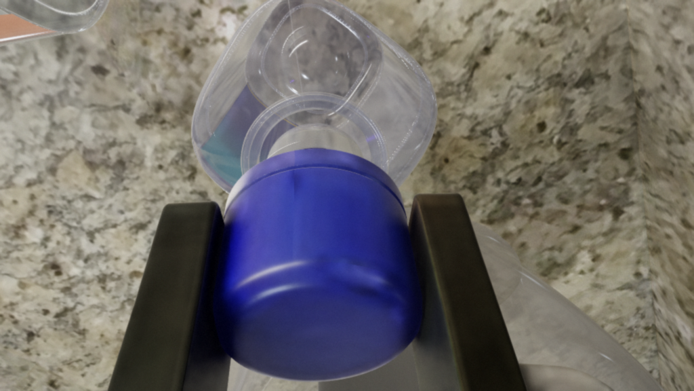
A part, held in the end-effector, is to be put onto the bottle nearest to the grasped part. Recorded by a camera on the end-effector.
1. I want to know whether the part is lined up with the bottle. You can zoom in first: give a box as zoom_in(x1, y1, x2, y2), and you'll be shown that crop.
zoom_in(170, 81, 480, 391)
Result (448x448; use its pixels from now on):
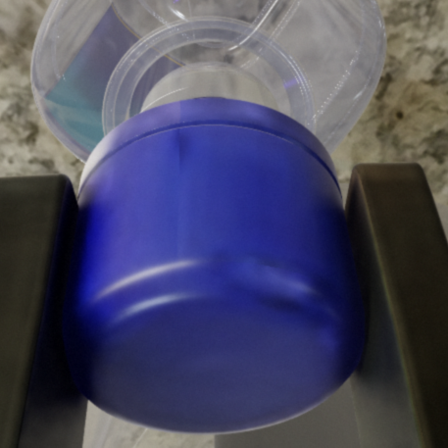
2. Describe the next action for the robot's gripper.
Tilt the part's back end 18.0° towards the camera, pivoting on its leading end. Then push it straight on.
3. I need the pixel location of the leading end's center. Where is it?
(210, 198)
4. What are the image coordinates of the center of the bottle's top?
(211, 176)
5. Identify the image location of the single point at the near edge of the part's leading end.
(210, 95)
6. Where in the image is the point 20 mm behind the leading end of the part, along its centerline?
(214, 343)
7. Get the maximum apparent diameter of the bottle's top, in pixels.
197 px
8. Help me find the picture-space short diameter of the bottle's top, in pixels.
176 px
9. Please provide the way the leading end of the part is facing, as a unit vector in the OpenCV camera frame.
[-0.07, -0.68, 0.73]
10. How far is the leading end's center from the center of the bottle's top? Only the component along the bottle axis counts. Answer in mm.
6.1 mm
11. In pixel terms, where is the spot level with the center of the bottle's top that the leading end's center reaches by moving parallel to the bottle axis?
(210, 177)
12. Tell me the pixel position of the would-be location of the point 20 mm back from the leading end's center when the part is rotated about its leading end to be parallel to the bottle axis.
(211, 297)
